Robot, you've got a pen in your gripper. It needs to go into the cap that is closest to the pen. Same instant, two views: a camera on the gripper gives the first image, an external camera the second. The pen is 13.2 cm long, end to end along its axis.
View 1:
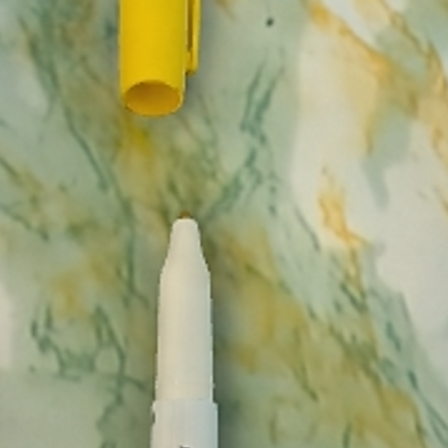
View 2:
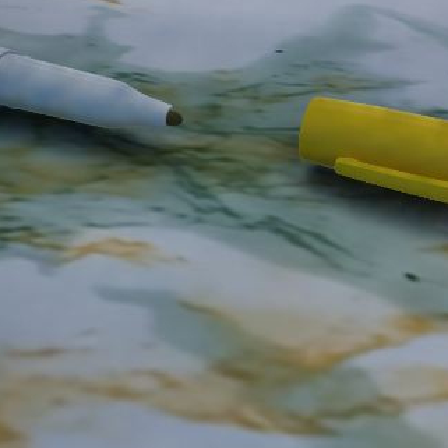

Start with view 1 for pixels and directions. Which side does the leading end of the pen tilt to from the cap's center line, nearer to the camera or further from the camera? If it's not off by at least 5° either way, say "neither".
neither
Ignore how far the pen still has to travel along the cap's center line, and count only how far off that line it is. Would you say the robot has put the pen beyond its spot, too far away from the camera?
Yes
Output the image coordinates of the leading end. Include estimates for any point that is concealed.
(185, 210)
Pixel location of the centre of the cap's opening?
(152, 99)
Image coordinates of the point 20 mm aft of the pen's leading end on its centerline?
(184, 325)
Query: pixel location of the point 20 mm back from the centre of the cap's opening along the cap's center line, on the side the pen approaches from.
(150, 207)
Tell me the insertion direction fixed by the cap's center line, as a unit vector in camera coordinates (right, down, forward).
[0.01, -0.98, 0.21]
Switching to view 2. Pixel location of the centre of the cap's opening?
(309, 128)
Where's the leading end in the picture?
(182, 120)
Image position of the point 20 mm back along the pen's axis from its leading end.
(72, 94)
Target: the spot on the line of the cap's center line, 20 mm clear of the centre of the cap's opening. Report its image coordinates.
(196, 102)
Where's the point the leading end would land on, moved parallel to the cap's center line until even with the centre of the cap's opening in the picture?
(296, 146)
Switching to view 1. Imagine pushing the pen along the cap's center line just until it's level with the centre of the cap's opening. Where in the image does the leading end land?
(185, 104)
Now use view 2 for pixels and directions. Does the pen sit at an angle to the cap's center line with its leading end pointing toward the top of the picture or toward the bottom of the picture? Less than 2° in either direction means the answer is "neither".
neither
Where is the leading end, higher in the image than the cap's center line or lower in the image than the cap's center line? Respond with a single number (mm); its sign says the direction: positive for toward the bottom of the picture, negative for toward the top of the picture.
3
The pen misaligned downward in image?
Yes
